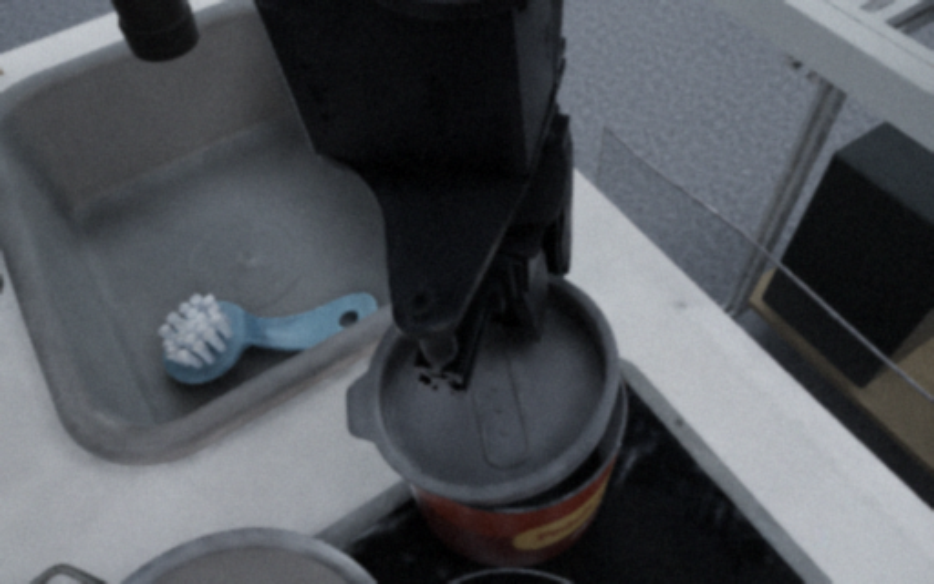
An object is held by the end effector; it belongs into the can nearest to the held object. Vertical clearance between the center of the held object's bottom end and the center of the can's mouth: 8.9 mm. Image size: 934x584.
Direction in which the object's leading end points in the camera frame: [0.27, 0.57, 0.78]
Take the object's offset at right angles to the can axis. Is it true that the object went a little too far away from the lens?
No
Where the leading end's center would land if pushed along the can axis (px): (496, 405)
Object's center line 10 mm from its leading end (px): (486, 371)
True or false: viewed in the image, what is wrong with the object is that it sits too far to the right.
False
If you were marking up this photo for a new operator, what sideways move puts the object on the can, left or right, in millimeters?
Right, 3 mm
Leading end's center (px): (496, 389)
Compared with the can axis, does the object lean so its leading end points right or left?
Right
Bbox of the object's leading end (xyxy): [386, 293, 615, 506]
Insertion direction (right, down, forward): [0.05, 0.57, 0.82]
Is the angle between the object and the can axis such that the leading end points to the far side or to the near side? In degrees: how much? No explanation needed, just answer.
1° to the near side
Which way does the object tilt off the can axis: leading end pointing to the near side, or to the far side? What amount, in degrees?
1° to the near side
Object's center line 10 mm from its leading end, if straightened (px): (495, 371)
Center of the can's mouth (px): (506, 395)
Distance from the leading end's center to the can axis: 4 mm
